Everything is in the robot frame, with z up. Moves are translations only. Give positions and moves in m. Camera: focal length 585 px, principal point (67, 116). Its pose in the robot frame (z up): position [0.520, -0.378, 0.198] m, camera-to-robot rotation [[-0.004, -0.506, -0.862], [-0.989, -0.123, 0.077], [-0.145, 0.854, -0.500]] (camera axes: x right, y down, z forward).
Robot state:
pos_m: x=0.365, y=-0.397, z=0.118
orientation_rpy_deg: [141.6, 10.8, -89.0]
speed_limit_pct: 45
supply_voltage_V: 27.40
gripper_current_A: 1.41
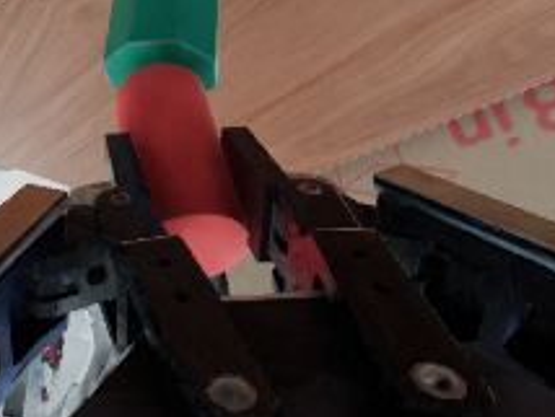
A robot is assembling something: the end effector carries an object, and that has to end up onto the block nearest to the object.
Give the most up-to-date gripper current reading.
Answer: 1.41 A
